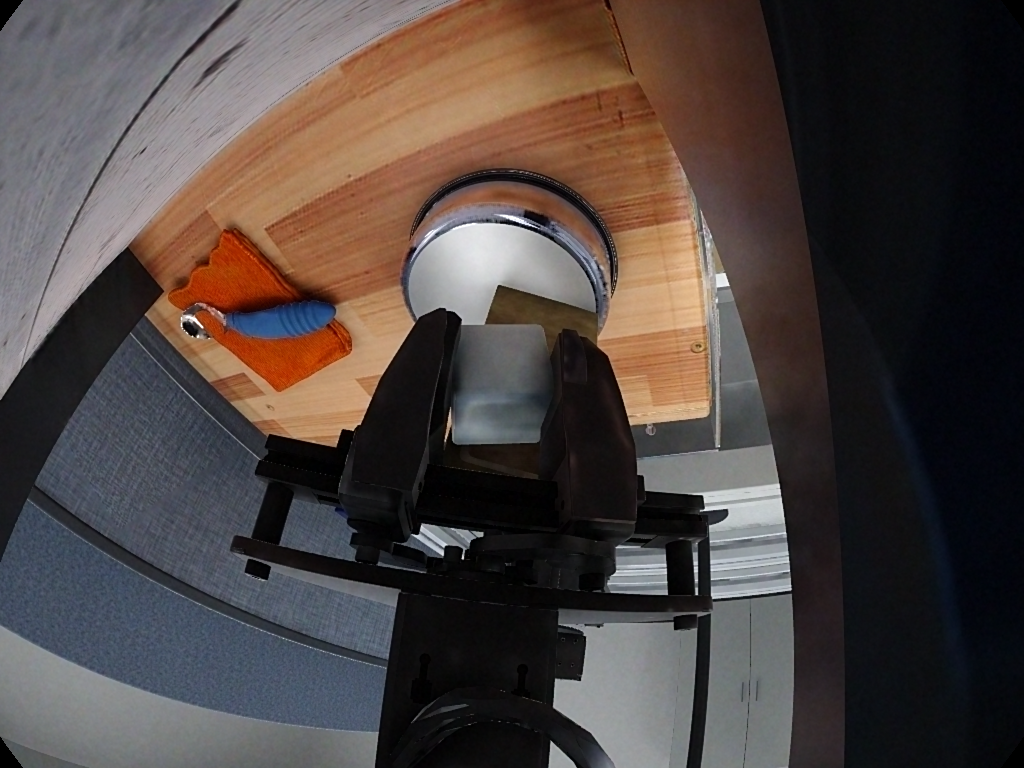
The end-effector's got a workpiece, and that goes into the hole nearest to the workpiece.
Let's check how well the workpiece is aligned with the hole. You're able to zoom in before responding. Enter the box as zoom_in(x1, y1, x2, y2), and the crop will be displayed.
zoom_in(310, 310, 600, 600)
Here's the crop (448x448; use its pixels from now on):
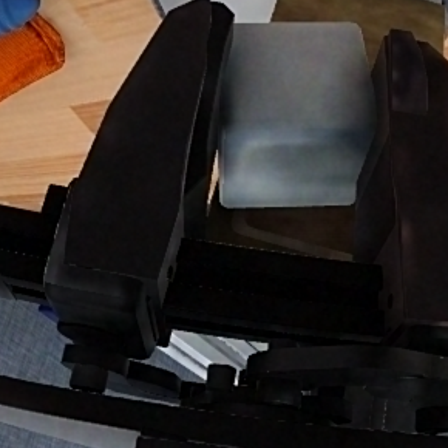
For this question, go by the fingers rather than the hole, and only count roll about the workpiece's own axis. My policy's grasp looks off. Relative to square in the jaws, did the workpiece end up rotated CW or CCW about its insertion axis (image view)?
CCW
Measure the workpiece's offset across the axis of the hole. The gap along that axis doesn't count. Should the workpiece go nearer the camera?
Yes
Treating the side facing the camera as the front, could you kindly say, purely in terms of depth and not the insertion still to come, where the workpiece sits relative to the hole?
Behind it
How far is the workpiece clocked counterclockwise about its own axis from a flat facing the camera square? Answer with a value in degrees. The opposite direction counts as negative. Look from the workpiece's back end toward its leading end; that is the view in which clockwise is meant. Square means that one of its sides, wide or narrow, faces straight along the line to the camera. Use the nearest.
+12.6
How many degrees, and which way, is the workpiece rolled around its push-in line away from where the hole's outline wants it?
17.1° counterclockwise.
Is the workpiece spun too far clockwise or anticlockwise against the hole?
anticlockwise
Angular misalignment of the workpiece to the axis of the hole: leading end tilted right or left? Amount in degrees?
5.0° right
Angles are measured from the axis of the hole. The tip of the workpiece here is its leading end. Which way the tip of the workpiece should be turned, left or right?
It should be turned to the left.
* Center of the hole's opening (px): [328, 185]
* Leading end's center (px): [282, 155]
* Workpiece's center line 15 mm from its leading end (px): [290, 107]
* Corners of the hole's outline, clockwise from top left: [273, 112], [404, 150], [390, 264], [241, 224]
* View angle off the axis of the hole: 34.2°
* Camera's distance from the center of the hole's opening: 12.7 cm
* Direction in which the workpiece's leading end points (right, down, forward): [-0.13, 0.60, 0.79]
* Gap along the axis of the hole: 2 mm
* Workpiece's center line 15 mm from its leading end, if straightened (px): [298, 107]
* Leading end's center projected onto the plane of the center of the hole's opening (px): [280, 161]
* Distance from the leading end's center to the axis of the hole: 10 mm
